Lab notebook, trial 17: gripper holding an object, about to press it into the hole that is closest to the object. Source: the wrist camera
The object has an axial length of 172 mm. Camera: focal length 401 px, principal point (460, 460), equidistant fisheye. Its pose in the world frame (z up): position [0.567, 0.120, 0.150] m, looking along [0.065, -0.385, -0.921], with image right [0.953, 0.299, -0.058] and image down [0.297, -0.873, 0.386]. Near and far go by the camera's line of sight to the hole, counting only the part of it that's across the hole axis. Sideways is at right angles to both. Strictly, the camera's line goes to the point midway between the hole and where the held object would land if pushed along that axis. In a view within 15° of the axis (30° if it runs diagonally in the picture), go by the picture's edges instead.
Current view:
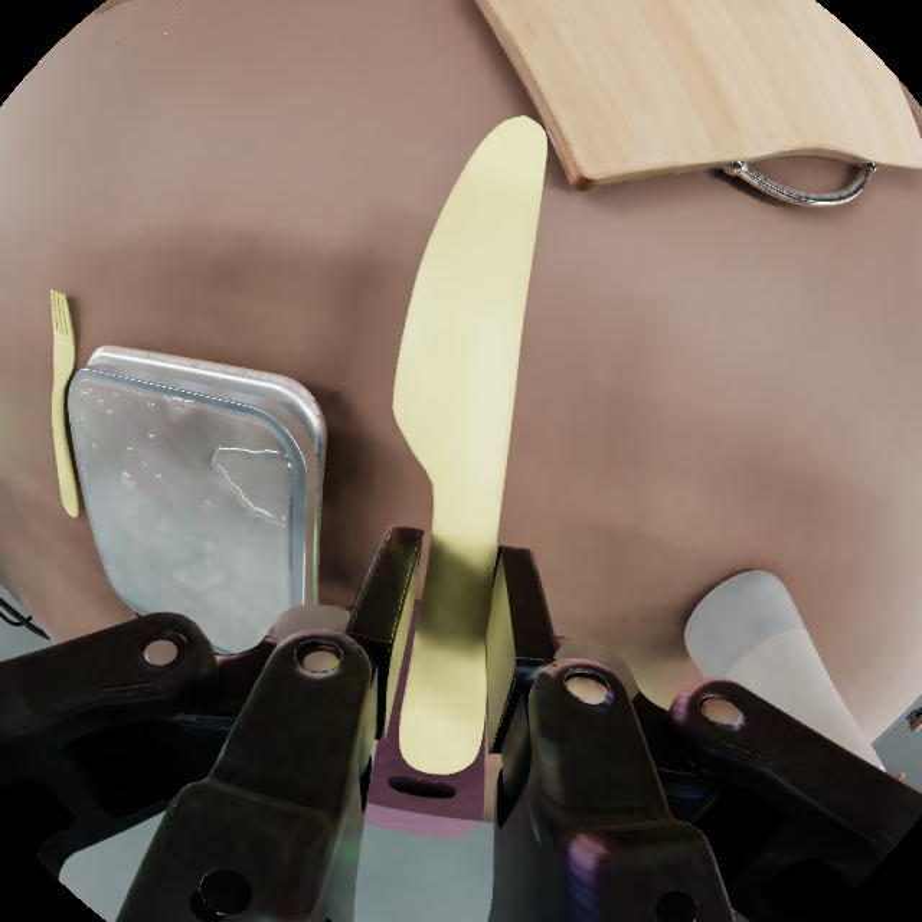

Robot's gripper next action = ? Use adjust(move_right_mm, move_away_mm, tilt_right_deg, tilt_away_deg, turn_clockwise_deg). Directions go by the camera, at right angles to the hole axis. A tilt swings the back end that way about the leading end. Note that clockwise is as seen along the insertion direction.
adjust(0.0, 0.4, 15, -4, 0)

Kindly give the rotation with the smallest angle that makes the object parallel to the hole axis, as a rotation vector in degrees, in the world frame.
[11, 0, -11]

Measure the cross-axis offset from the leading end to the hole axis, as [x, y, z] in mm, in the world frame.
[0.2, 0.0, -0.3]

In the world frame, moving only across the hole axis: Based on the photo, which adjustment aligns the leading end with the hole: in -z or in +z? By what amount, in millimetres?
0.3 mm -z

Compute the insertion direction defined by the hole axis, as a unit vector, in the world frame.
[0.00, -1.00, 0.00]

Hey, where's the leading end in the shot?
(435, 771)

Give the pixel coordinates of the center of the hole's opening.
(422, 787)

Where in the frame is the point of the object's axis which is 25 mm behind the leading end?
(442, 724)

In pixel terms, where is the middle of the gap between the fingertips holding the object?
(459, 586)

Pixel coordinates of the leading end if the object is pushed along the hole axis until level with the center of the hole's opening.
(421, 788)

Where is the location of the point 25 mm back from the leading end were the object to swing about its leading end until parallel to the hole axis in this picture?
(460, 740)
